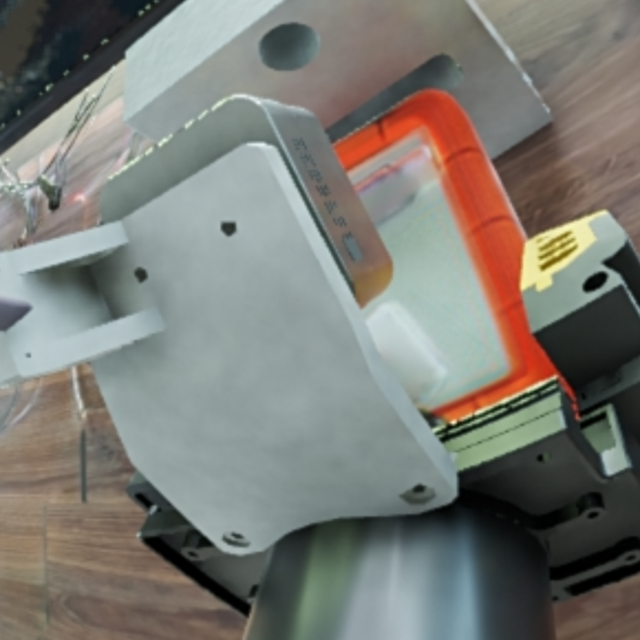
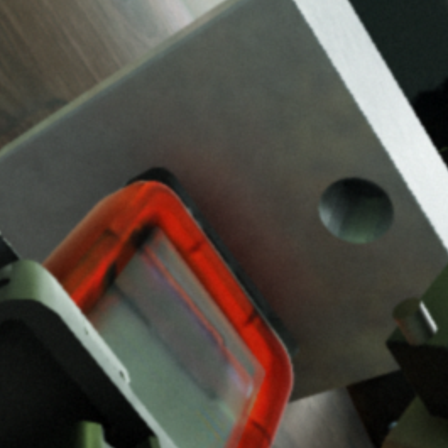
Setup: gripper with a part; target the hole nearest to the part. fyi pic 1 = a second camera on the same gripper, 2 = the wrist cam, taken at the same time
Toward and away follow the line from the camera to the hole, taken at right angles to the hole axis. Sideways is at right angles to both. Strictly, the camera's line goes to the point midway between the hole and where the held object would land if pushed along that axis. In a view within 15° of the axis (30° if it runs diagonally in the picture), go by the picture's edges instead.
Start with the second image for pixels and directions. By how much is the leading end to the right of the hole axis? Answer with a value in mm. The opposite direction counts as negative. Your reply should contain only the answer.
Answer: 0
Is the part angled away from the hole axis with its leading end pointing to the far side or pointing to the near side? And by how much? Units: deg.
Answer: 0 degrees
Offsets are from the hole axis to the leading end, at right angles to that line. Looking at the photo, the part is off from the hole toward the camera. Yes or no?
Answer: Yes
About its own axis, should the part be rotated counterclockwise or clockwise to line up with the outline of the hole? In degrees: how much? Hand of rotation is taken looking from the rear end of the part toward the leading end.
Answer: Counterclockwise, 1 degree
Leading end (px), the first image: x=362, y=141
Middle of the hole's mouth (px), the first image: x=374, y=119
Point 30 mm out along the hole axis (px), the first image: x=394, y=175
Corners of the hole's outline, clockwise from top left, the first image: x=281, y=158, x=444, y=49, x=468, y=77, x=313, y=178
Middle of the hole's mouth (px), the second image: x=212, y=273
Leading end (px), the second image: x=210, y=279
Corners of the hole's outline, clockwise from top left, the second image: x=113, y=189, x=163, y=161, x=305, y=353, x=253, y=370
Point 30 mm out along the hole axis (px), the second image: x=179, y=330
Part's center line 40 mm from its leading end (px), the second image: x=160, y=366
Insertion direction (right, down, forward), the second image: [0.26, -0.51, 0.82]
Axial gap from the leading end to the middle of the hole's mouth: 14 mm
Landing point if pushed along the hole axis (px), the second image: x=224, y=254
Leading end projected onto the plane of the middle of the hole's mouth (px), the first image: x=353, y=115
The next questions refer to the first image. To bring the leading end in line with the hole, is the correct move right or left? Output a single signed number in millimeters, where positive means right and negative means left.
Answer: 7
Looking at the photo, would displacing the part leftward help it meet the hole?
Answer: No
